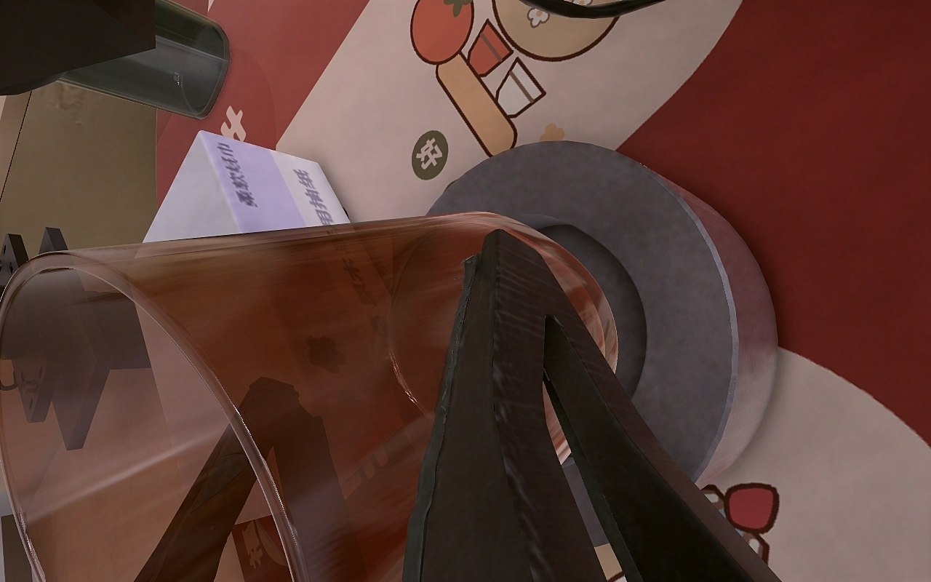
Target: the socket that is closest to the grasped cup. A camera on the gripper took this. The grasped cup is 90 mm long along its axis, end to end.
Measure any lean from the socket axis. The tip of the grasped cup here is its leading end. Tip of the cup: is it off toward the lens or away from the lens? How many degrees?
Away from the lens, 5°
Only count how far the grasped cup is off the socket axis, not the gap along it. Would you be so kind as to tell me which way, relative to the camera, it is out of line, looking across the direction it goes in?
Away from the camera
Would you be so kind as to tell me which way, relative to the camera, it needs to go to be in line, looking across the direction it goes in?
Toward the camera
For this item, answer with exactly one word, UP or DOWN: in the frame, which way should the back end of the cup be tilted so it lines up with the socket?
UP
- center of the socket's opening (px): (522, 339)
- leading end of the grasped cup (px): (491, 341)
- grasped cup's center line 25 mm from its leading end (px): (433, 371)
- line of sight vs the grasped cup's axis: 34°
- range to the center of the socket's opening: 15.2 cm
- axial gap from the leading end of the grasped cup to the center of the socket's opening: 12.9 mm
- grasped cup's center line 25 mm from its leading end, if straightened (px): (422, 342)
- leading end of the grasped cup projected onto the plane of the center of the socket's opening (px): (520, 340)
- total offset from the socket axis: 0.8 mm
